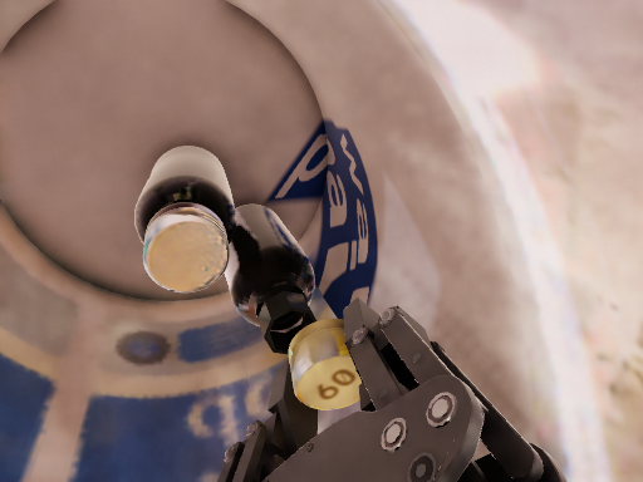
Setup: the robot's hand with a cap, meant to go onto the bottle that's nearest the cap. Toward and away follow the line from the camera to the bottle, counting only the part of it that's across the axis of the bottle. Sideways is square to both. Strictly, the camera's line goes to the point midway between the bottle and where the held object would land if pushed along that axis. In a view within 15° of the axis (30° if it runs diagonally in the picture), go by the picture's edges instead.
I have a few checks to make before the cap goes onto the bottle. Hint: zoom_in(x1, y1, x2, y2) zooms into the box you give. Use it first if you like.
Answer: zoom_in(210, 230, 390, 410)
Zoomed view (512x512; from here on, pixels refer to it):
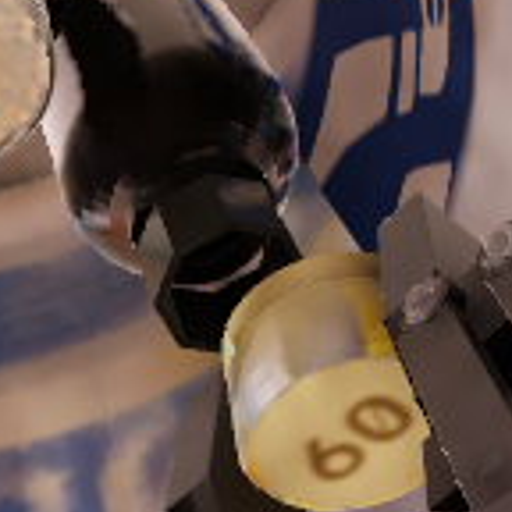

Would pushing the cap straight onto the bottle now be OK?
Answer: No. Tilt the cap's back end 12 degrees to the right and 2 degrees toward the viewer, pivoting on its leading end. Shift the cap 9.3 mm to the left and 3.2 mm away from the viewer. Then guide it straight on.

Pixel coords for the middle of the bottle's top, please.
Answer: (233, 289)

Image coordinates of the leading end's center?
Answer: (334, 333)

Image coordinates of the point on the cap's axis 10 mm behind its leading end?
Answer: (347, 394)

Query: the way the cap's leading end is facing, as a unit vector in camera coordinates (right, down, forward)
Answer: [-0.14, -0.49, 0.86]

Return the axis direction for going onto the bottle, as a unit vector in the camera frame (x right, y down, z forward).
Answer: [-0.31, -0.37, 0.87]

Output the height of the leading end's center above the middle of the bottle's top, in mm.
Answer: 21.2

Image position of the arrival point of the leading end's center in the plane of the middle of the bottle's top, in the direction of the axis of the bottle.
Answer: (284, 242)

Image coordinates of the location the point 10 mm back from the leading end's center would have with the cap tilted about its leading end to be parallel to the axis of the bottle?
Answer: (362, 384)
